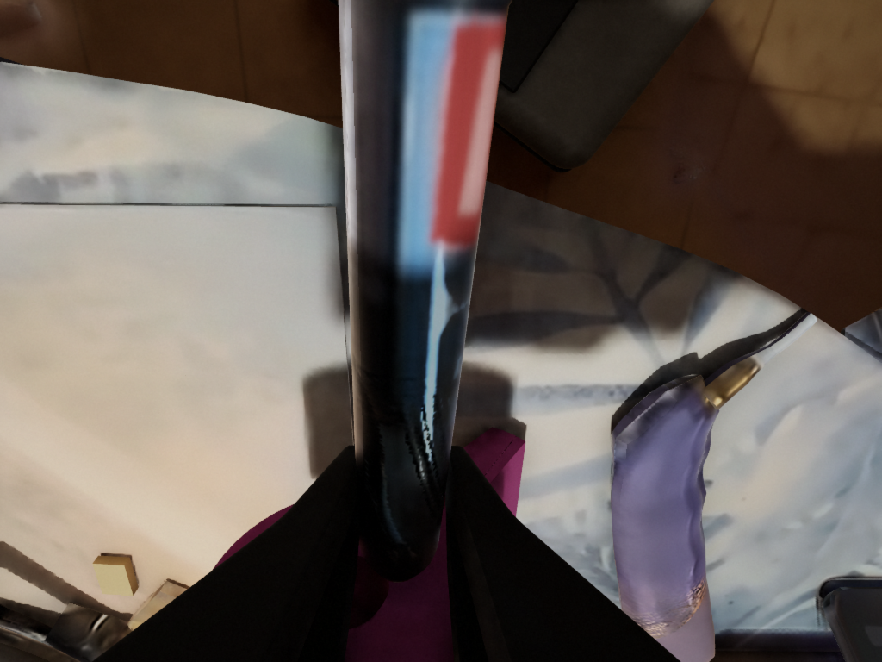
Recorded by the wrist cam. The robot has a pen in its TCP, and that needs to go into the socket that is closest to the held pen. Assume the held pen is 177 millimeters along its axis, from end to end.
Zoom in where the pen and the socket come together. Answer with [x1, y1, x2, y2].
[120, 142, 640, 662]
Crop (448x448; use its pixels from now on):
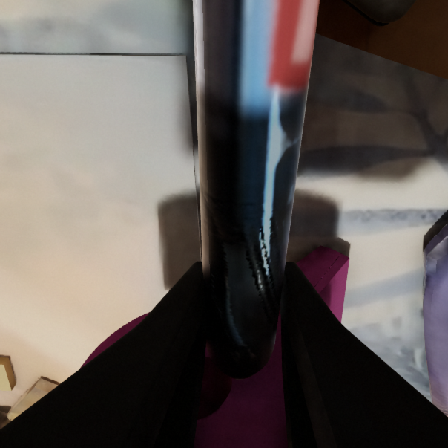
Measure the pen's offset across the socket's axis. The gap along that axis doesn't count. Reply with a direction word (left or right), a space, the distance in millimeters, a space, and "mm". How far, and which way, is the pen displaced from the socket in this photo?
right 11.8 mm
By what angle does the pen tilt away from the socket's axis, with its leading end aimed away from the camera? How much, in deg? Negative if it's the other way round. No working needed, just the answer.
8
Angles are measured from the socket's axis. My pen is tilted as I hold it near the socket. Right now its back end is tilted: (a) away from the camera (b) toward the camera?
b
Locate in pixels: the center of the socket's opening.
(195, 385)
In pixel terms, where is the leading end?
(239, 353)
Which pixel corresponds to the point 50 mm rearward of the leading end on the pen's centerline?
(242, 206)
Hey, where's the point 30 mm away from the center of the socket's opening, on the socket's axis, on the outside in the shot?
(191, 301)
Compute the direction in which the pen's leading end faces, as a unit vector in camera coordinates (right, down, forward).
[-0.06, 0.83, 0.55]
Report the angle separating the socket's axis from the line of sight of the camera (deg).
39 deg
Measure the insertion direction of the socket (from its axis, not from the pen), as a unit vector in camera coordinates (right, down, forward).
[-0.04, 0.90, 0.43]
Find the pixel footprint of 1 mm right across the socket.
3.7
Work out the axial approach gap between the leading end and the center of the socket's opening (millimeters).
12.0 mm
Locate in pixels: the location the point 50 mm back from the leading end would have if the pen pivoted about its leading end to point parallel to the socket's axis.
(239, 187)
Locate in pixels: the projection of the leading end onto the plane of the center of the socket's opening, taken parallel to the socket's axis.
(239, 385)
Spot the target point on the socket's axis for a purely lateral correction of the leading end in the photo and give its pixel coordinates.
(194, 354)
